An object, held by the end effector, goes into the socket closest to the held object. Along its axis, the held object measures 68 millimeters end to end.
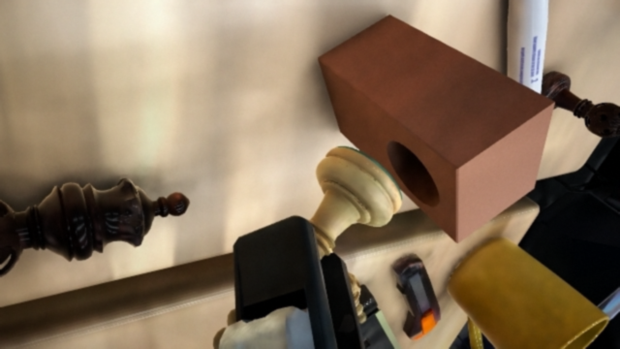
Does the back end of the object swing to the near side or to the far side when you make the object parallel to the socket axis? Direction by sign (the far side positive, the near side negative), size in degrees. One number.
+8.9
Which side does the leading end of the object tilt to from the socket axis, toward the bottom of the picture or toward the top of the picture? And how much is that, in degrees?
up, 15.1°
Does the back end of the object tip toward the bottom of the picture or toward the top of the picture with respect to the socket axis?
down
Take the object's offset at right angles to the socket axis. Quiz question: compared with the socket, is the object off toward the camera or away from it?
Toward it
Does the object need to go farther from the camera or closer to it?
Farther from the camera, by 18.9 mm.
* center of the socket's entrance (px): (411, 173)
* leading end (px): (366, 176)
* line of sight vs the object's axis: 66.9°
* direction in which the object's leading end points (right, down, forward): [0.64, -0.70, 0.31]
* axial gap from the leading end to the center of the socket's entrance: 0.0199 m
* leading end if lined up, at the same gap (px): (368, 202)
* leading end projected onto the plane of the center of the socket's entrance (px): (415, 143)
